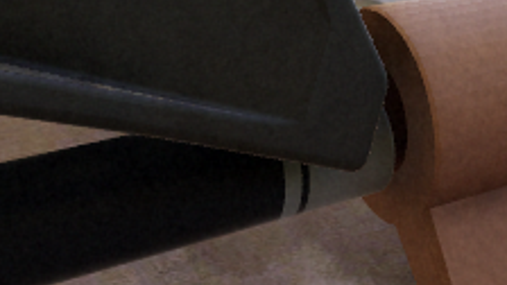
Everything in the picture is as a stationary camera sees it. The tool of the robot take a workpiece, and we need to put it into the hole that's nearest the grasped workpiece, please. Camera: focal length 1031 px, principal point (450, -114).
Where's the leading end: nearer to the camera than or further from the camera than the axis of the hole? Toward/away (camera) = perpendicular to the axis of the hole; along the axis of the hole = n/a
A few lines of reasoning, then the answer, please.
Leading end at (377, 134), hole at (377, 116)
Gap along the axis ≈ 1.2 mm
Pushed straight in, it lands at (385, 132)
Its miss has a component of 4.2 px nearer to the camera
Scale that way ≈ 3.39 px/mm
Offset = 4.2 / 3.39 = 1.2 mm
=> Nearer

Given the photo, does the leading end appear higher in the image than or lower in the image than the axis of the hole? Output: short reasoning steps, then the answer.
Leading end at (377, 134), hole at (377, 116)
Gap along the axis ≈ 1.2 mm
Pushed straight in, it lands at (385, 132)
Its miss has a component of 17.6 px toward the bottom of the picture
Scale that way ≈ 7.66 px/mm
Offset = 17.6 / 7.66 = 2.3 mm
=> Lower
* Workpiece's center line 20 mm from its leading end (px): (233, 171)
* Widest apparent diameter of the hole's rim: 118 px
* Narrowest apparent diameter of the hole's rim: 52 px
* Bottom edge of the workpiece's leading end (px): (389, 188)
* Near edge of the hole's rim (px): (404, 109)
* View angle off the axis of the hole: 63°
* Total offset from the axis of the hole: 2.6 mm
